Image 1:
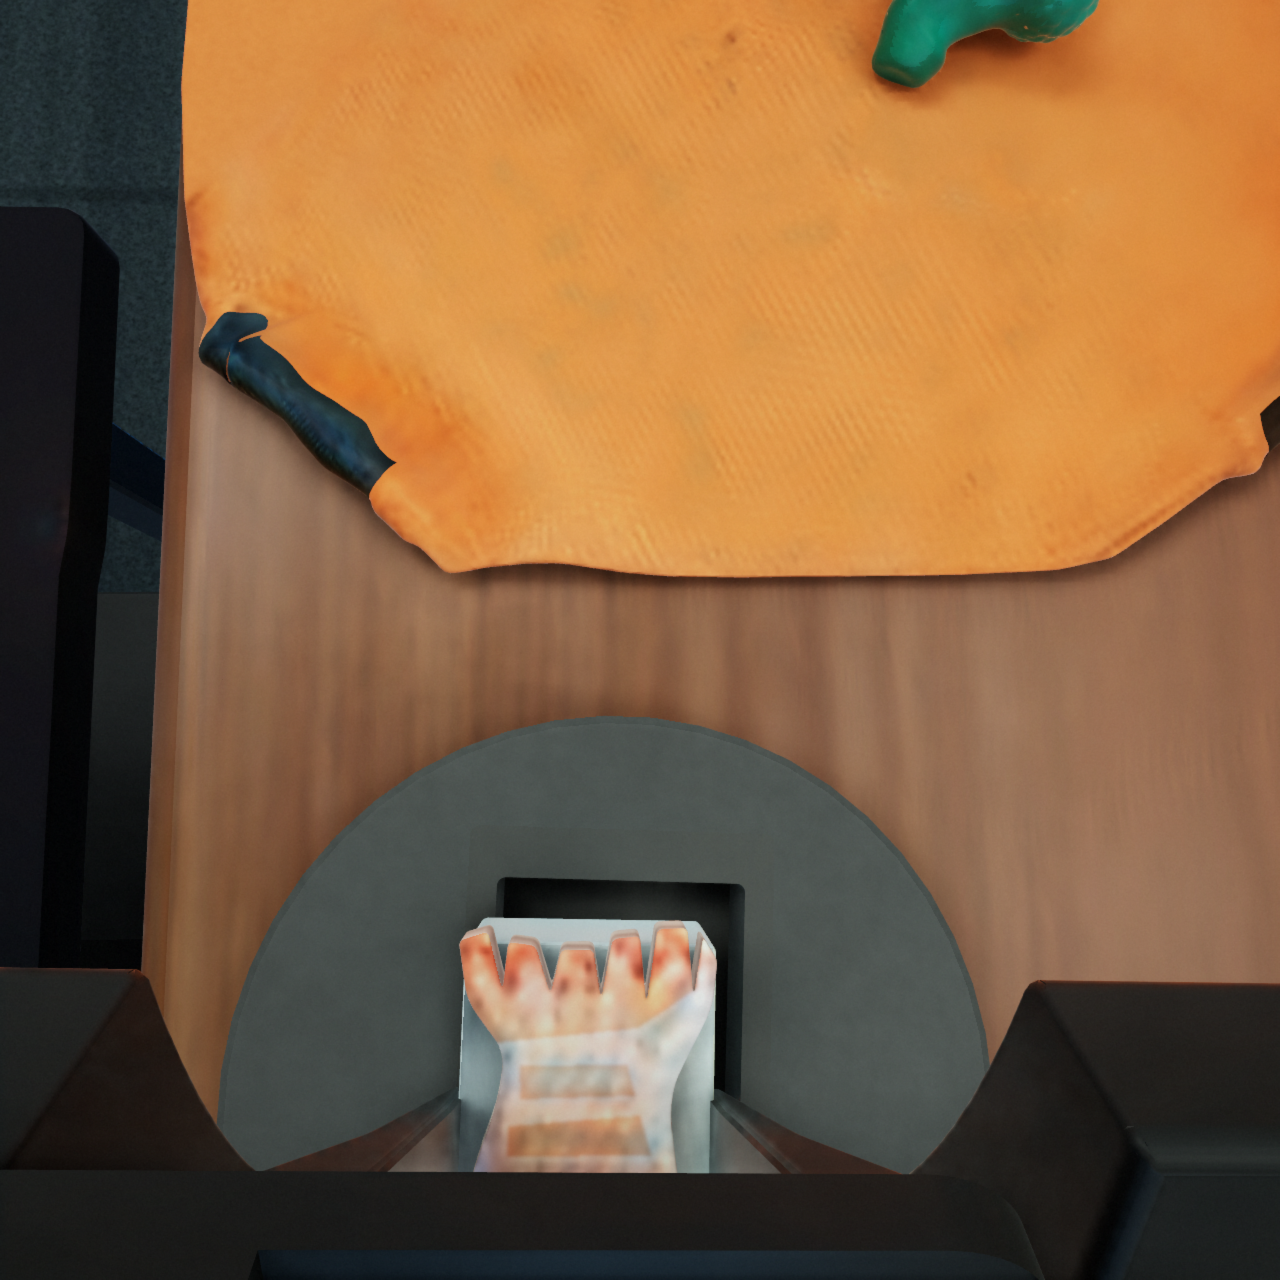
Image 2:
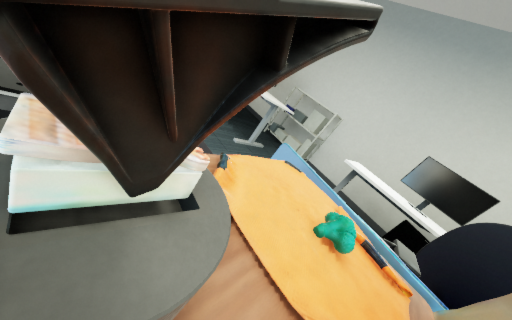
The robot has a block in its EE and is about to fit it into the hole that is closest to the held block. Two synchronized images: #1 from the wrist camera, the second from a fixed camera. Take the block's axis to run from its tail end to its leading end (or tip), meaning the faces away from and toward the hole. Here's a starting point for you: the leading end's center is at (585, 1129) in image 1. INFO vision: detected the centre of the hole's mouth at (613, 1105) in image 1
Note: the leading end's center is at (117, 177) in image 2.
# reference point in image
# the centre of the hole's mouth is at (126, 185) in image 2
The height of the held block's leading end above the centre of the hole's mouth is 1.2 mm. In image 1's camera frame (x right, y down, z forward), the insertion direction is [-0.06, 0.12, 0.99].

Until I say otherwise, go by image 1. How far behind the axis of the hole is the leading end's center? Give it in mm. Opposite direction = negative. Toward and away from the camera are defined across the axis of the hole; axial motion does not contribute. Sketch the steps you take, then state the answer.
Image 1: leading end at (585, 1129), hole at (613, 1105)
Image 2: leading end at (117, 177), hole at (126, 185)
Let g be the gap along the axis, d the offset away from image 1's camera, and s the offset to the right in image 1
s ≈ -4.8 mm
In image 1 it looks 3.0 mm out along the axis: 0.33 g + 0.94 d + 0.04 s = 3.0
In image 2 it looks 3.0 mm out along the axis: 0.72 g - 0.32 d - 0.62 s = 3.0
Solving: g = 1.3 mm, d = 2.9 mm
=> +2.9
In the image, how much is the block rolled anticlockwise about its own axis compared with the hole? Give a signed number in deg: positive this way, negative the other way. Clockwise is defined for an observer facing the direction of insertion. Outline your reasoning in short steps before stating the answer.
Across its leading end, its midline runs from (472, 1128) to (696, 1130)
Matched to the hole, that would run from (472, 1127) to (696, 1131)
So it's rolled about 1° anticlockwise
=> +1
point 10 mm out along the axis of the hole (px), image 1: (615, 1129)
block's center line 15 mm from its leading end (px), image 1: (584, 1168)
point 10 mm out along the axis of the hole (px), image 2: (131, 172)
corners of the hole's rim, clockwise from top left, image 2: (21, 152), (178, 164), (200, 209), (5, 235)
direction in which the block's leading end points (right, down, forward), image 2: [-0.54, 0.75, 0.37]
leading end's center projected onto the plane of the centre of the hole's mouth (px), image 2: (117, 179)
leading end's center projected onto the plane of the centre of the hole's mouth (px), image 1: (585, 1126)
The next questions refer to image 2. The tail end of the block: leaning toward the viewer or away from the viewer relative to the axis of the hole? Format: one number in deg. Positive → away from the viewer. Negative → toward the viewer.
0
